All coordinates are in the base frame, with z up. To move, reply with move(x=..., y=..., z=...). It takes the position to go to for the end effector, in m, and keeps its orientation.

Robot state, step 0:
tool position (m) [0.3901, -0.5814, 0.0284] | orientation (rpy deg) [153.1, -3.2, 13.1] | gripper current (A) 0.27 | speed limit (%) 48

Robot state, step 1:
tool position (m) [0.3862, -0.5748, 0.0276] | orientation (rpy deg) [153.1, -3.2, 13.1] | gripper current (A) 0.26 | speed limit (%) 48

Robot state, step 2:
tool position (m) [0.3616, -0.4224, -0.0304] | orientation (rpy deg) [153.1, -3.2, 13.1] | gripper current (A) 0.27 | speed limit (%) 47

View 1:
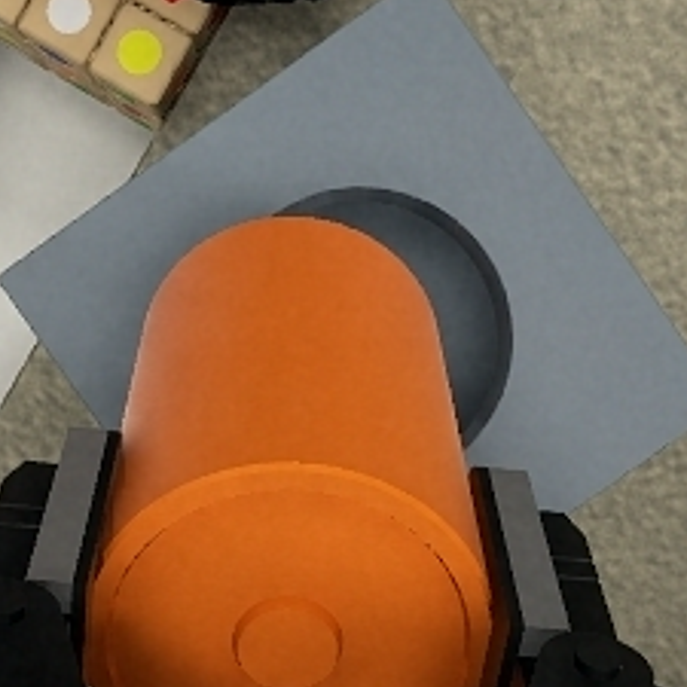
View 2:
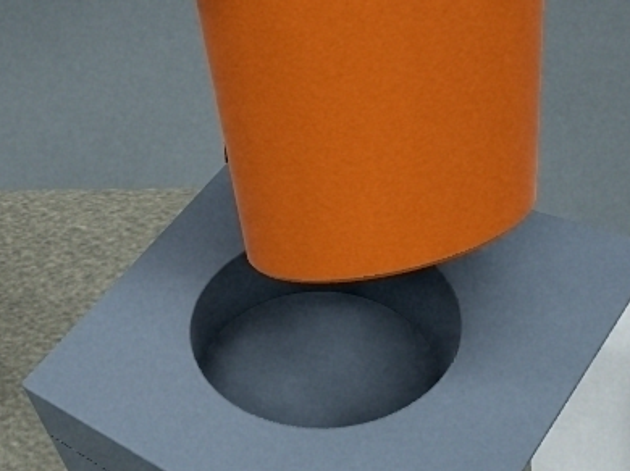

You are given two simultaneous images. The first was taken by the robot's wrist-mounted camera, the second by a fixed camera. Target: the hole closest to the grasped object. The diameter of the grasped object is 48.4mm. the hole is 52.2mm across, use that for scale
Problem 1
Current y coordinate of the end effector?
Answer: -0.4224 m
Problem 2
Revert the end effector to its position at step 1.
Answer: move(x=0.3862, y=-0.5748, z=0.0276)
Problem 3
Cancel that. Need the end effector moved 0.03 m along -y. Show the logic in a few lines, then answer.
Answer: Now at [0.3616, -0.4224, -0.0304]
Move by [0.0000, -0.0300, 0.0000]
x: 0.3616 + 0.0000 = 0.3616
y: -0.4224 - 0.0300 = -0.4524
z: -0.0304 + 0.0000 = -0.0304
Answer: move(x=0.3616, y=-0.4524, z=-0.0304)
